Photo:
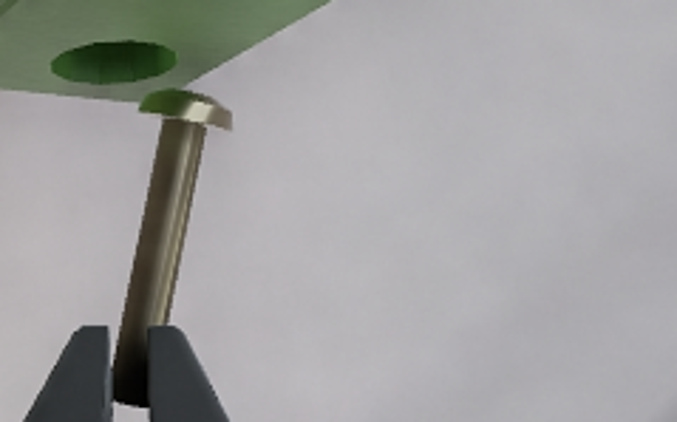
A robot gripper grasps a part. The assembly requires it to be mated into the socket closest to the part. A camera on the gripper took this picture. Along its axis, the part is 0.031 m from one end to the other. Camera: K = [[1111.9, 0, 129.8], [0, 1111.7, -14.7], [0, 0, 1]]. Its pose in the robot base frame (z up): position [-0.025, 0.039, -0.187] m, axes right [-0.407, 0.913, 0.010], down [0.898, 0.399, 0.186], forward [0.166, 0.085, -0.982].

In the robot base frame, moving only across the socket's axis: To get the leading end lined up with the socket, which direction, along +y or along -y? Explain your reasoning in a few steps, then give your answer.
Move right ≈ -7.6 mm, along [-0.48, 0.88, 0.01]
Move to the far side ≈ -3.1 mm, along [0.49, 0.27, -0.83]
y: -7.6 × 0.88 + -3.1 × 0.27 = -7.5 mm
So: -y
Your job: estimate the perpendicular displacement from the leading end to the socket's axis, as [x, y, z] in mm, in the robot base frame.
[2.1, -7.5, 2.5]
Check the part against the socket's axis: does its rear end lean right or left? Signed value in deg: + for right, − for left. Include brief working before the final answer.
Leading end at [190, 94]
30 mm back along its center line: [130, 390]
If it were straight, that would be at [218, 402]
The difference has a component of 86.6 px left
At about 10.41 px/mm, that's 86.6 / 10.41 = 8.3 mm
Its rear end leans asin(8.3 / 30) = 16° that way, so its leading end points right
So: -16
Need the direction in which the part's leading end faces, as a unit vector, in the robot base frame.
[-0.92, -0.18, -0.35]
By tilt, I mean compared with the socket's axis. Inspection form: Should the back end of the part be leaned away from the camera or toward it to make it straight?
The back end should be leaned 13° toward the camera.
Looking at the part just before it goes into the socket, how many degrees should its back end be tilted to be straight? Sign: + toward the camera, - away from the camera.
+13°
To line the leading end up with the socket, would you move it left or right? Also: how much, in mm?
left, 7.6 mm
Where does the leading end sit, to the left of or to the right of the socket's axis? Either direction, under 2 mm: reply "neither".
right
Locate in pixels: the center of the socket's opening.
[114, 63]
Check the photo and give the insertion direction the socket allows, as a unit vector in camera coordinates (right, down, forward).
[-0.06, -0.92, 0.39]
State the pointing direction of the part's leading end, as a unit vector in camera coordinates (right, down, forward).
[0.21, -0.96, 0.17]
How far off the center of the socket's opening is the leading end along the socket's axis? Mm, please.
2.9 mm
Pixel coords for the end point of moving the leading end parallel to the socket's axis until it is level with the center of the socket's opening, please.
[188, 67]
